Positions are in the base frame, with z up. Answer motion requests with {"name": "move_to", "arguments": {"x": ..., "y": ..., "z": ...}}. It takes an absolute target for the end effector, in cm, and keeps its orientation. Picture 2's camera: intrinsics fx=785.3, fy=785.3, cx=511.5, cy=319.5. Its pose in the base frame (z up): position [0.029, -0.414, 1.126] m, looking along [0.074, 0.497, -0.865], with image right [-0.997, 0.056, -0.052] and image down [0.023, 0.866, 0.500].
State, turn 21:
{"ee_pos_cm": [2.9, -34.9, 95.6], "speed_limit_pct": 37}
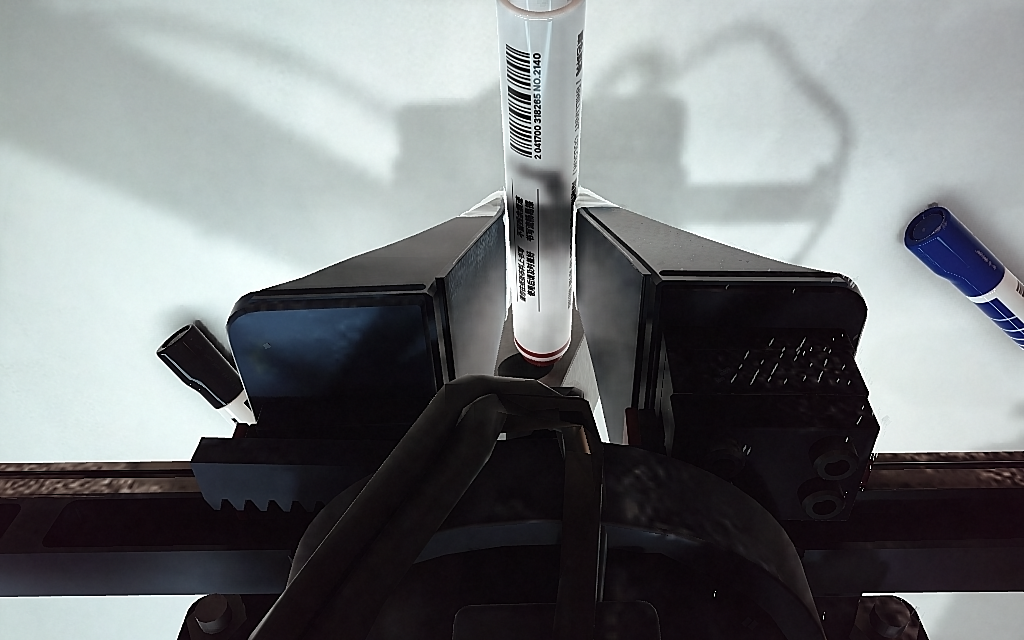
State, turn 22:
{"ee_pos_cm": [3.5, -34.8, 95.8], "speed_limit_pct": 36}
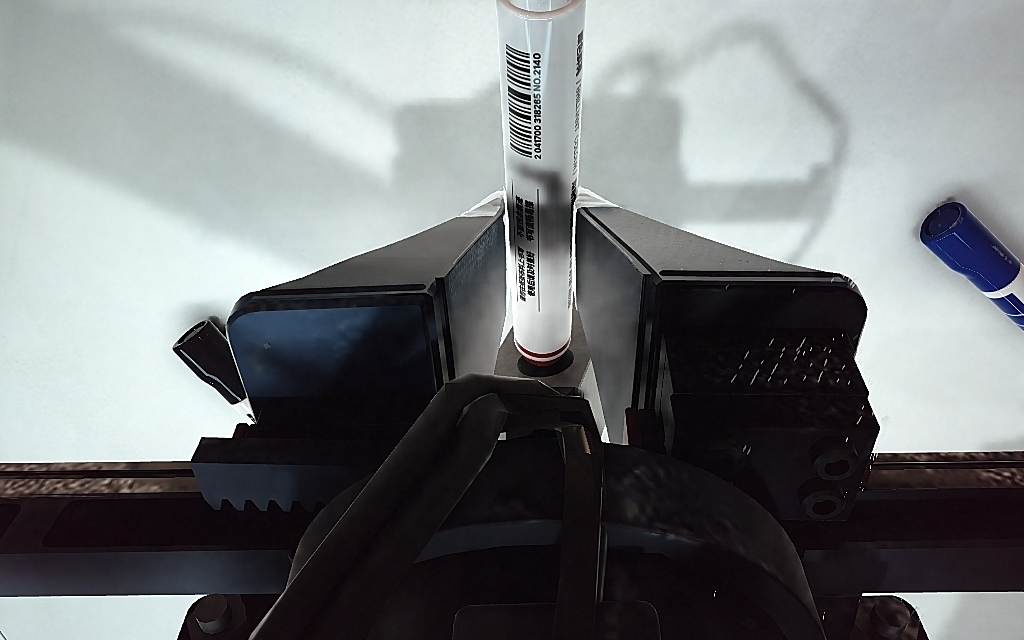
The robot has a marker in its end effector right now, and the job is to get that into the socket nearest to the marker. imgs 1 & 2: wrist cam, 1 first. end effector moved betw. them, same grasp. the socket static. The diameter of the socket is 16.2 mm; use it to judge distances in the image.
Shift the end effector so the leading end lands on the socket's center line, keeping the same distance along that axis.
{"name": "move_to", "arguments": {"x": 3.5, "y": -34.8, "z": 95.8}}

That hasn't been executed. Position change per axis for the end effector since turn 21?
[0.6, 0.1, 0.2]

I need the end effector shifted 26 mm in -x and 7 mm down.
{"name": "move_to", "arguments": {"x": 0.9, "y": -34.8, "z": 95.1}}

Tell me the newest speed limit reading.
36%
